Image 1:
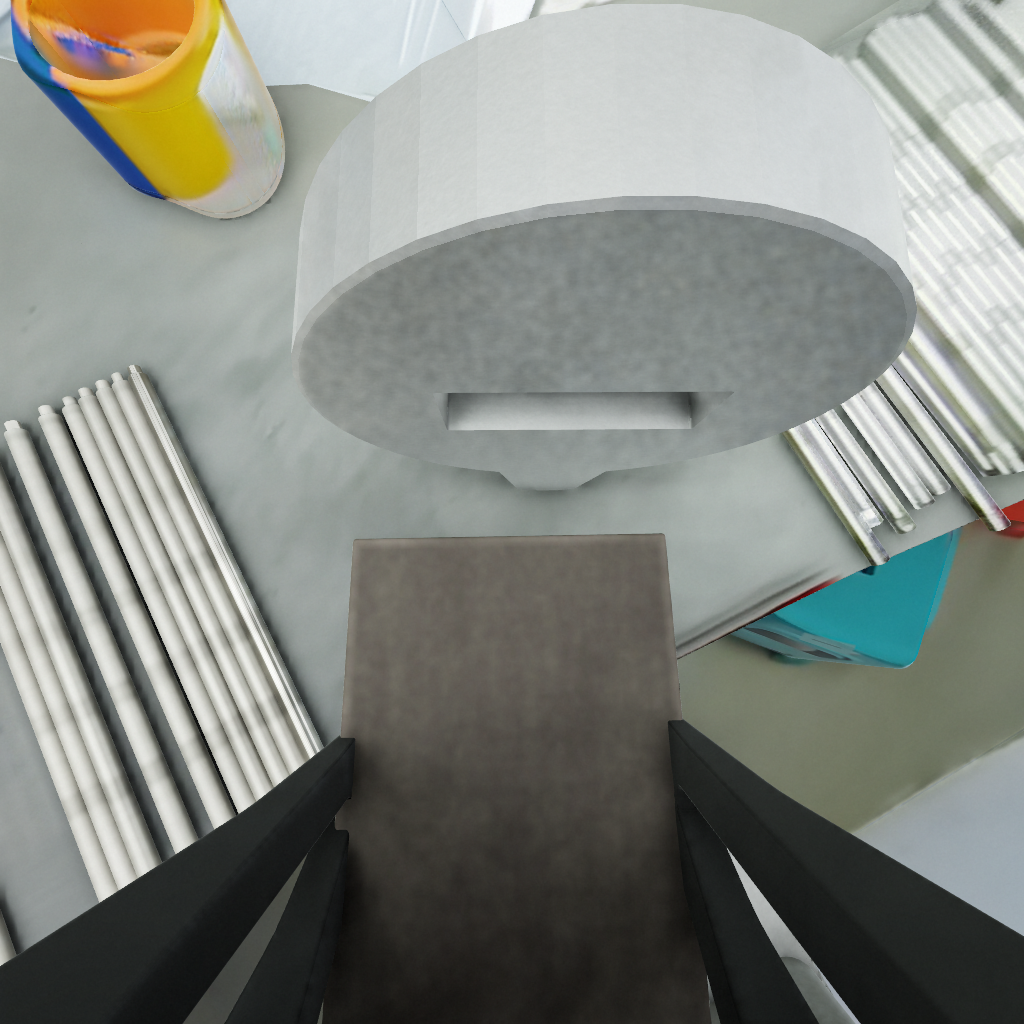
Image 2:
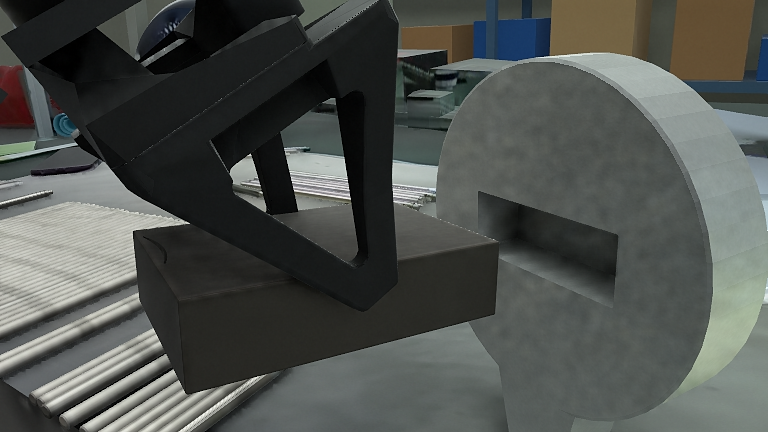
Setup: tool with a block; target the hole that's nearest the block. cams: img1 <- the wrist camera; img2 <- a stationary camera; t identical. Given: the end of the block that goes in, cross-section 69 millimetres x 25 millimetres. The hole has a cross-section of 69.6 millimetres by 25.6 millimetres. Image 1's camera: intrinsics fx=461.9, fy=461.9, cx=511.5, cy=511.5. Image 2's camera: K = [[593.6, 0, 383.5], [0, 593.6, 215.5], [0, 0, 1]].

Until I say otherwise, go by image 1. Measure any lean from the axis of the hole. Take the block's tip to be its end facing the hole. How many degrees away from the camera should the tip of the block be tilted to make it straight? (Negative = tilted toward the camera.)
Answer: -4°
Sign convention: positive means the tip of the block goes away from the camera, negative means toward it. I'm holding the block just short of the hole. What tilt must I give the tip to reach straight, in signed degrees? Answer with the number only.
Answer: -4
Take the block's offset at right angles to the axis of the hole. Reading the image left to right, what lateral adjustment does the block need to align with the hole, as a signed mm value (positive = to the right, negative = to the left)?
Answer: +17.4 mm
